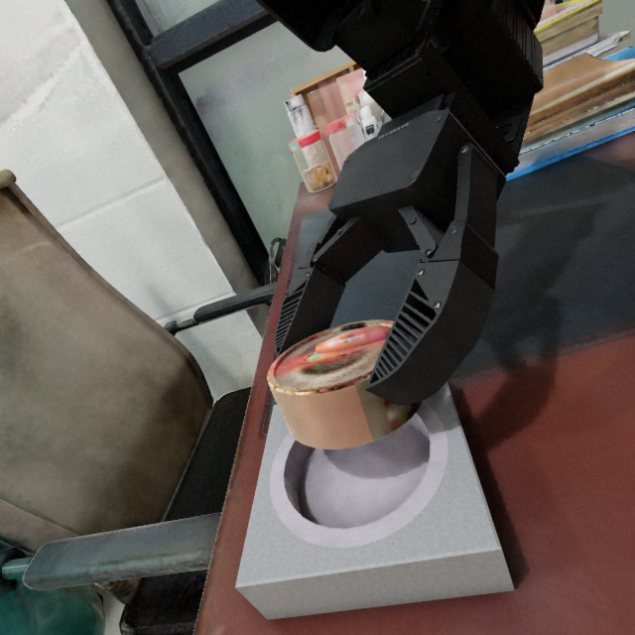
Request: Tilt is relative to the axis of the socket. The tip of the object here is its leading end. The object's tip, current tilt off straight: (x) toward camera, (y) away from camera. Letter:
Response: x
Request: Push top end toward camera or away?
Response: toward
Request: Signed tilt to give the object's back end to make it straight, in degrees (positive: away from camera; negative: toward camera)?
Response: -11°
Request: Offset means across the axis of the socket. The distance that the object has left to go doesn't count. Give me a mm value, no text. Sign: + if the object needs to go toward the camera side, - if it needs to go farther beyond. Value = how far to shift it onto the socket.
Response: 22
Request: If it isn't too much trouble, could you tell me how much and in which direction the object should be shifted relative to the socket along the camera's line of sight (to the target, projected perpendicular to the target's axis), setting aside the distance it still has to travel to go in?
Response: 22 mm toward the camera
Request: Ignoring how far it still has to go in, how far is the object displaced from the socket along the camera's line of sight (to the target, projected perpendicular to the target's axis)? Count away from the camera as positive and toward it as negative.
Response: +22 mm
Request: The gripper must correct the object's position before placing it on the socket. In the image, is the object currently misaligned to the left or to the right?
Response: To the right
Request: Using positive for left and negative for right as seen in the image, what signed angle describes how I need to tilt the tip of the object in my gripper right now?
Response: -7°
